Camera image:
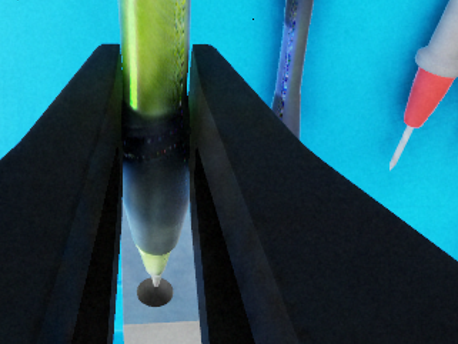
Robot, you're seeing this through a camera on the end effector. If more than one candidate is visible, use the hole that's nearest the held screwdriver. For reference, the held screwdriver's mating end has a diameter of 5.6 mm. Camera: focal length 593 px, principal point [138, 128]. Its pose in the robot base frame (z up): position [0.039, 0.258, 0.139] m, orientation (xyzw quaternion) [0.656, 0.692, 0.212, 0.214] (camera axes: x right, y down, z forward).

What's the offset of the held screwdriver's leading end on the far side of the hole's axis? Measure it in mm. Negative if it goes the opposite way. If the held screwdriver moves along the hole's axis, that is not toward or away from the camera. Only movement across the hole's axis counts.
-0.4
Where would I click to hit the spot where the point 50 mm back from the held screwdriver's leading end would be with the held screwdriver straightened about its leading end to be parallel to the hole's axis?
[154, 104]
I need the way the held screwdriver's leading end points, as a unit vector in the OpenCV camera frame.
[0.03, 0.58, 0.81]
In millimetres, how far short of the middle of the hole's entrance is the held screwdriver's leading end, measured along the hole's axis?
3.1 mm
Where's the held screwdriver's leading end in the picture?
[156, 284]
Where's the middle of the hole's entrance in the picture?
[155, 291]
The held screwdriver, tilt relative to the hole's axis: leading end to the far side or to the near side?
far side
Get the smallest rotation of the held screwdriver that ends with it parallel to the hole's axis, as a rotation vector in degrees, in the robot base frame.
[1, -20, 0]
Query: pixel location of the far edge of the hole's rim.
[154, 277]
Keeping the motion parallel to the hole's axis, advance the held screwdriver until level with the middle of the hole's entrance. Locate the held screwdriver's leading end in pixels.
[156, 293]
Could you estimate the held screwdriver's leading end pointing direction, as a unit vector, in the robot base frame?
[0.94, 0.07, -0.34]
